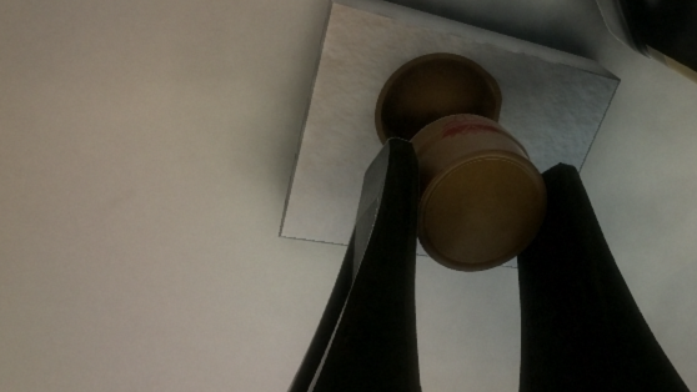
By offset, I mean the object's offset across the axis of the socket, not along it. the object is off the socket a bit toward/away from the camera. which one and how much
away, 5.3 mm
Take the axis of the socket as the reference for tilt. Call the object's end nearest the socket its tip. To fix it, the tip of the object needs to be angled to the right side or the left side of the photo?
It needs to be angled to the right side.
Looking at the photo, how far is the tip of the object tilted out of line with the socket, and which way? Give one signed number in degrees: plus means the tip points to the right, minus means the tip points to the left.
-5°
